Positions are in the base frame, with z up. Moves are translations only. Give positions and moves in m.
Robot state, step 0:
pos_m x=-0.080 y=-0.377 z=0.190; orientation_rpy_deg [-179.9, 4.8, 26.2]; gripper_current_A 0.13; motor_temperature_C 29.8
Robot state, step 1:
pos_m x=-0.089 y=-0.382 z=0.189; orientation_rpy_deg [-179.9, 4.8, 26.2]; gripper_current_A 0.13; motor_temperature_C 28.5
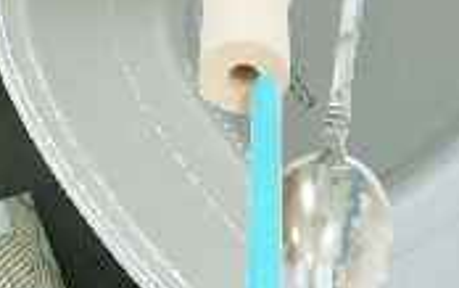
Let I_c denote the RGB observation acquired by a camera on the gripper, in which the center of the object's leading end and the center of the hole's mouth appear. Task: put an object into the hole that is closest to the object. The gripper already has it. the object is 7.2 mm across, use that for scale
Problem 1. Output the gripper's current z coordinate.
0.189
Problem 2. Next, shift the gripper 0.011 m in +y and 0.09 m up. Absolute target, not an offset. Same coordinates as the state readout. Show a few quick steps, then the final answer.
Now at x=-0.089 y=-0.382 z=0.189
Move by x=0.000 y=0.011 z=0.090
x: -0.089 + 0.000 = -0.089
y: -0.382 + 0.011 = -0.371
z: 0.189 + 0.090 = 0.279
Answer: x=-0.089 y=-0.371 z=0.279
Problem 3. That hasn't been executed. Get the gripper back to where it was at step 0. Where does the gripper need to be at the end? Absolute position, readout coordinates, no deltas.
x=-0.080 y=-0.377 z=0.190
